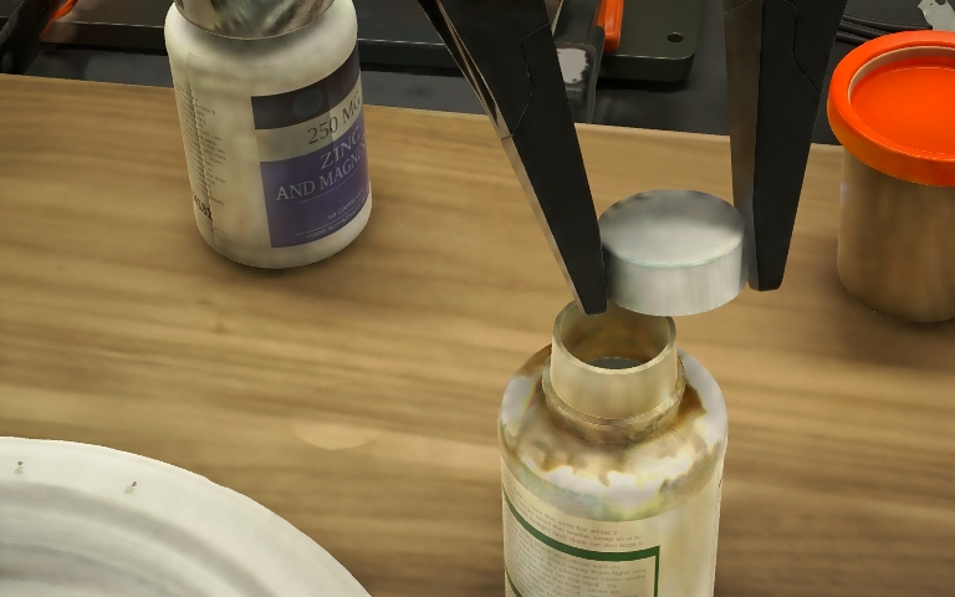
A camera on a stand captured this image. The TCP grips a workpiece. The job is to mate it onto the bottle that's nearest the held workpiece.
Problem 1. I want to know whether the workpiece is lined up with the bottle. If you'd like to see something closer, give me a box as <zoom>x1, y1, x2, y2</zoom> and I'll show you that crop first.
<zoom>470, 130, 920, 580</zoom>
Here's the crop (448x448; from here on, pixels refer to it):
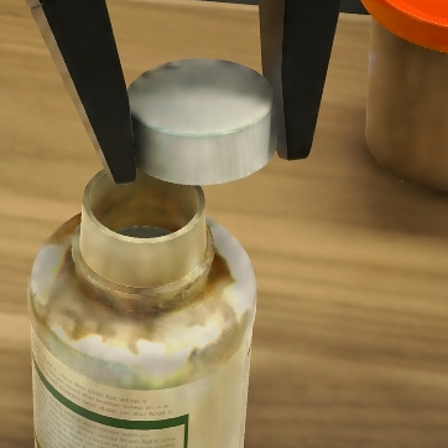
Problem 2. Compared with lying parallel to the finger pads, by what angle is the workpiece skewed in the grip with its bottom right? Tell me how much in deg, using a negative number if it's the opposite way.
-1
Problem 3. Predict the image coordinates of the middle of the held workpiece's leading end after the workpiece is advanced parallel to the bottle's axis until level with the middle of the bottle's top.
[199, 160]
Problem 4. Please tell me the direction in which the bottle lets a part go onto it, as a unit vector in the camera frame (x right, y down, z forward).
[0.03, 0.73, 0.68]
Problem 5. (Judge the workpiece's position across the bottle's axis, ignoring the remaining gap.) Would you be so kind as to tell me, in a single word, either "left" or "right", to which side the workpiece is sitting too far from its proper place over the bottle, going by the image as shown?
right
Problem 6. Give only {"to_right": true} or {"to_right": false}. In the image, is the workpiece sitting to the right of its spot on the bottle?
{"to_right": true}
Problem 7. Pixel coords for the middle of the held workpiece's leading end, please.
[200, 145]
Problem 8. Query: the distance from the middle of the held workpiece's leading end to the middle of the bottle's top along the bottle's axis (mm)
3.7 mm
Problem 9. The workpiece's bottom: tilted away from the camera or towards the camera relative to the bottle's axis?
Towards
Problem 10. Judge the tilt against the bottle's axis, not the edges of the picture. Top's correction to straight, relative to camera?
9° toward the camera.
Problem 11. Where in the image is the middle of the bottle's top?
[143, 198]
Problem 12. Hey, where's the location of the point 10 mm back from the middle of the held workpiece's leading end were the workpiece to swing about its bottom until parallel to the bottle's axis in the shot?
[202, 102]
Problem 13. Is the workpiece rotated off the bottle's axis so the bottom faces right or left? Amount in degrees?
Right, 3 deg
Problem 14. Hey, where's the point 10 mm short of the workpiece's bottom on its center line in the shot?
[199, 97]
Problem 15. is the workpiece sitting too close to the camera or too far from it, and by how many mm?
too far from the camera, 10.6 mm
